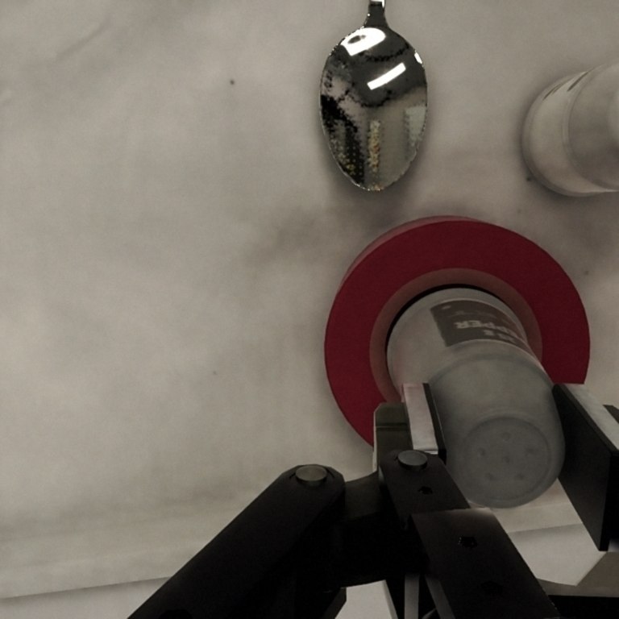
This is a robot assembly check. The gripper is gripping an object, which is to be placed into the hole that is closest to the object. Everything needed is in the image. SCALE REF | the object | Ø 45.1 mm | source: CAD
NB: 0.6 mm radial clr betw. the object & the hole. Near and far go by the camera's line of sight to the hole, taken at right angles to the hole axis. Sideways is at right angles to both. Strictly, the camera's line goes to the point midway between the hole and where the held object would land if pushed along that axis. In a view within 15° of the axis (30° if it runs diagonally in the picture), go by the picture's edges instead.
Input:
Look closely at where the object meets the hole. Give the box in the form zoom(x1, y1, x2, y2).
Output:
zoom(300, 220, 580, 500)
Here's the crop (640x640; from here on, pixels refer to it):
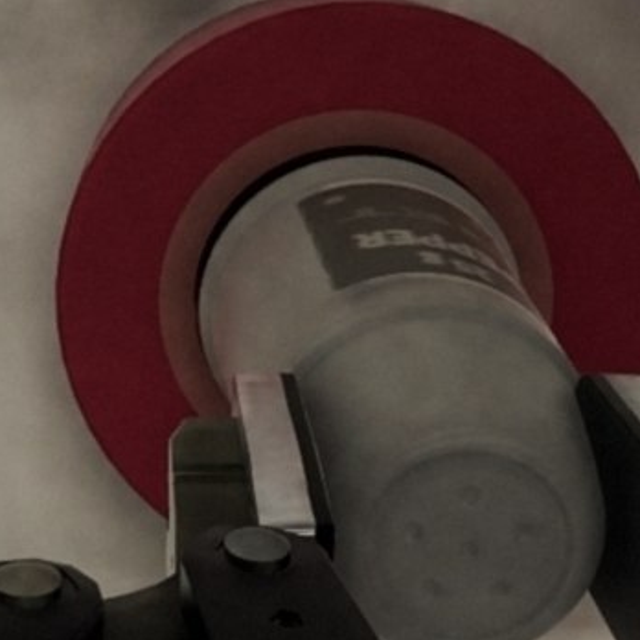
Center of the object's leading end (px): (357, 308)
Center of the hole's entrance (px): (353, 303)
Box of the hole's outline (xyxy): [194, 145, 515, 454]
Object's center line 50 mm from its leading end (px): (422, 451)
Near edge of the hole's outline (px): (284, 161)
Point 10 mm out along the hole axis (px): (362, 321)
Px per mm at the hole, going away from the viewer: 6.7
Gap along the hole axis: 3.4 mm
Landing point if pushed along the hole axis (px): (354, 302)
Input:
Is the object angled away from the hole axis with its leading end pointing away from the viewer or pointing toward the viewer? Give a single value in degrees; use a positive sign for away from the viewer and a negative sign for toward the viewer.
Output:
-4
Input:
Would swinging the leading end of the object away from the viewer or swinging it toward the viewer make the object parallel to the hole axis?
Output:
Away
